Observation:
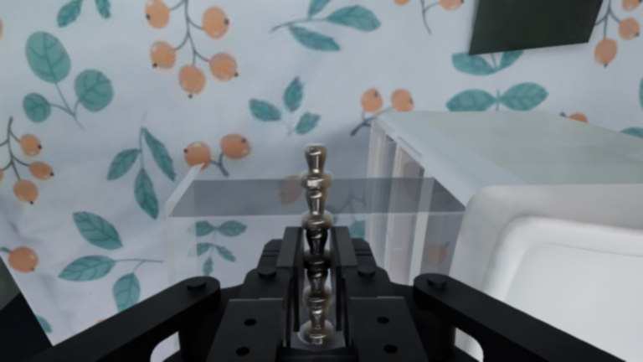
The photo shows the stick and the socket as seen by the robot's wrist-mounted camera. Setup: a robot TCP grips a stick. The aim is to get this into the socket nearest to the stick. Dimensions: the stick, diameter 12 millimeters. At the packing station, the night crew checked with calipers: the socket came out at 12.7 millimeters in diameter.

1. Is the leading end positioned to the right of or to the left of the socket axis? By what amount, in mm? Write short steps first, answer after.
Leading end at (318, 337), socket at (314, 332)
Gap along the axis ≈ 1.8 mm
Pushed straight in, it lands at (318, 341)
Its miss has a component of 3.7 px right
Scale that way ≈ 2.43 px/mm
Offset = 3.7 / 2.43 = 1.5 mm
Answer: 1.5 mm right

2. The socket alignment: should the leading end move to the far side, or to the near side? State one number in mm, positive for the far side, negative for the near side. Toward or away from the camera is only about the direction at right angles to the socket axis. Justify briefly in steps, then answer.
Leading end at (318, 337), socket at (314, 332)
Gap along the axis ≈ 1.8 mm
Pushed straight in, it lands at (318, 341)
Its miss has a component of 8.8 px to the near side
Scale that way ≈ 1.69 px/mm
Offset = 8.8 / 1.69 = 5.2 mm
Answer: +5.2

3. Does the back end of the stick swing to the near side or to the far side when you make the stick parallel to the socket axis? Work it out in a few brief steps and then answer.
If it were straight, the stick would be seen about 50° from end-on
It's seen about 55° from end-on
Its back end leans 55 - 50 = 5° to the far side, so its leading end points to the near side
Answer: near side

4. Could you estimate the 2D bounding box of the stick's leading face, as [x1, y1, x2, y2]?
[303, 328, 332, 347]

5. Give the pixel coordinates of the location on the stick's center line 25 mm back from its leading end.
(317, 281)

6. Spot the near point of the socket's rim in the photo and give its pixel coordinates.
(314, 343)

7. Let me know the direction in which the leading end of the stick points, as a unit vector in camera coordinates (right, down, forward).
[0.01, 0.97, 0.24]

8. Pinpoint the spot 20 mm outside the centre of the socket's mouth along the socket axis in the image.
(313, 291)

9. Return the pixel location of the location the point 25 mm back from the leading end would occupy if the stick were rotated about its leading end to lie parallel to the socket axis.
(317, 284)

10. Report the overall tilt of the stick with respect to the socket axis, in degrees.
5
